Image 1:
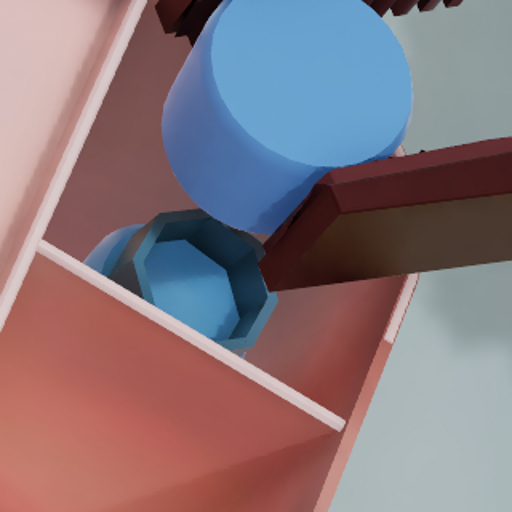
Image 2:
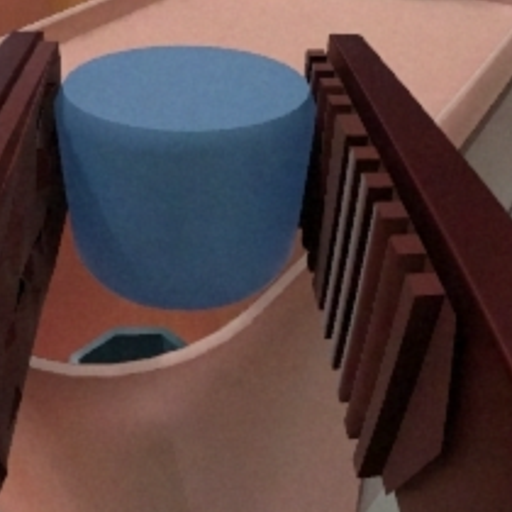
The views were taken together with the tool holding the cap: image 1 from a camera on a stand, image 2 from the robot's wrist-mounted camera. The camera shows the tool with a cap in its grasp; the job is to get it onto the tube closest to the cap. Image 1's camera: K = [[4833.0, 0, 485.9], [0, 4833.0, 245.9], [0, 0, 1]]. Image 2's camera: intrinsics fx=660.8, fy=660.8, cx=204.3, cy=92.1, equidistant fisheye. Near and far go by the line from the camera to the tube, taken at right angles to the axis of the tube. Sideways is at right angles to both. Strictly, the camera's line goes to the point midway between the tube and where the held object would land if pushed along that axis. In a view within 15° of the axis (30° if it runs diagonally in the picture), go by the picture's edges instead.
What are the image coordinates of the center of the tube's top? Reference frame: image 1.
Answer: x=206, y=279

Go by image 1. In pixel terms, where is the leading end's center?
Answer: x=255, y=148

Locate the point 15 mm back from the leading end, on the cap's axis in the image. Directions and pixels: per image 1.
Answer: x=295, y=93

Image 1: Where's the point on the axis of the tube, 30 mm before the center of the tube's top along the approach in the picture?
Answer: x=312, y=197

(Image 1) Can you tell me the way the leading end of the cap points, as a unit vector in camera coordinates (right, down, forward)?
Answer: [-0.37, 0.43, 0.82]

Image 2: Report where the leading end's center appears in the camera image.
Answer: x=184, y=247

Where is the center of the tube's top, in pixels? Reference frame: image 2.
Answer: x=132, y=376

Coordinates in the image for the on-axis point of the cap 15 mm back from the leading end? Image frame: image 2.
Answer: x=185, y=132

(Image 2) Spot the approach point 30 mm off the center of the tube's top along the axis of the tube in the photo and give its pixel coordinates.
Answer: x=91, y=205

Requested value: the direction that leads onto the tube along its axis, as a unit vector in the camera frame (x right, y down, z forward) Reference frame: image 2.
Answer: [0.09, 0.90, 0.44]

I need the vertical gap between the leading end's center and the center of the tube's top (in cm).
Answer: 2.23

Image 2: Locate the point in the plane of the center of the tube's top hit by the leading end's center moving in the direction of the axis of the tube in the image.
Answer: x=201, y=367

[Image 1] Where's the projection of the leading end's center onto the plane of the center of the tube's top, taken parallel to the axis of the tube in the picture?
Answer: x=177, y=210

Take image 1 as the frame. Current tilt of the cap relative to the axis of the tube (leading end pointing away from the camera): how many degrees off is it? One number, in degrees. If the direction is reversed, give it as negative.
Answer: 2

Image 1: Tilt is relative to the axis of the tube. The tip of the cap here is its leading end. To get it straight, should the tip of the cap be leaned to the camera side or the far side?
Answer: Lean it 2° to the camera side.

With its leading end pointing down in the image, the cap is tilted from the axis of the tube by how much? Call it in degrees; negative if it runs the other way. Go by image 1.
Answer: 8

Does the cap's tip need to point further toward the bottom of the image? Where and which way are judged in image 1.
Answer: No

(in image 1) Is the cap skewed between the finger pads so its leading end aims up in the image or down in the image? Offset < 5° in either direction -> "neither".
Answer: neither

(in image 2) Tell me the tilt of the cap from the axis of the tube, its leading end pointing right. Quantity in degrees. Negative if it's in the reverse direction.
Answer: -7

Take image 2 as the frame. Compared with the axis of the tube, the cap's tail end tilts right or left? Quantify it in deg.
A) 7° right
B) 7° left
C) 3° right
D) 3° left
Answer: A
